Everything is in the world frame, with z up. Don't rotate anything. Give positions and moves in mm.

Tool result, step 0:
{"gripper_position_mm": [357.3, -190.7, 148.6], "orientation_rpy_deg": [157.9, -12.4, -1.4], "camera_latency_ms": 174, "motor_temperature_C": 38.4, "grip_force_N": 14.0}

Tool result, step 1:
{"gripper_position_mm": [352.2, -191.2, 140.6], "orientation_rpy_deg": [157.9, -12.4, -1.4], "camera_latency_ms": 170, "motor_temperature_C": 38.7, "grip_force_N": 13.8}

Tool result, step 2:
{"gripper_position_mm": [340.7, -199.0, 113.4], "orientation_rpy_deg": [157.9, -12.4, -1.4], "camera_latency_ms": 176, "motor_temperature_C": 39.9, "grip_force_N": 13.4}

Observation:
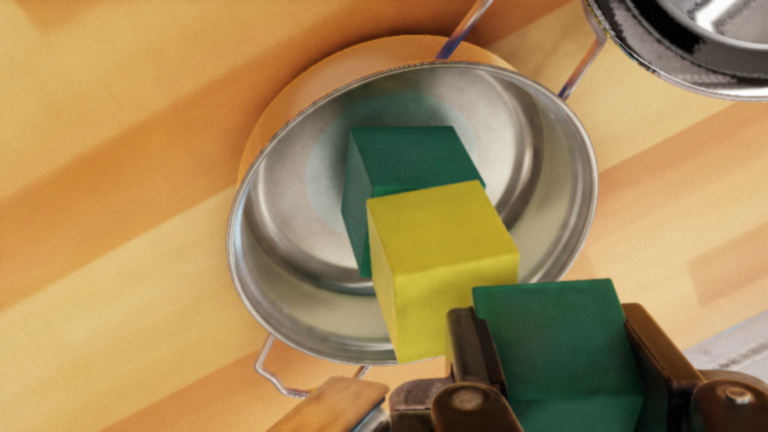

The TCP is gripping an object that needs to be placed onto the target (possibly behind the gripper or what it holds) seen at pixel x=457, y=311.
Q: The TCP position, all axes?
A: [340.7, -199.0, 113.4]
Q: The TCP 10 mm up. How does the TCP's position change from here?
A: [0.0, 0.0, 10.0]
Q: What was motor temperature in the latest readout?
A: 39.9 C
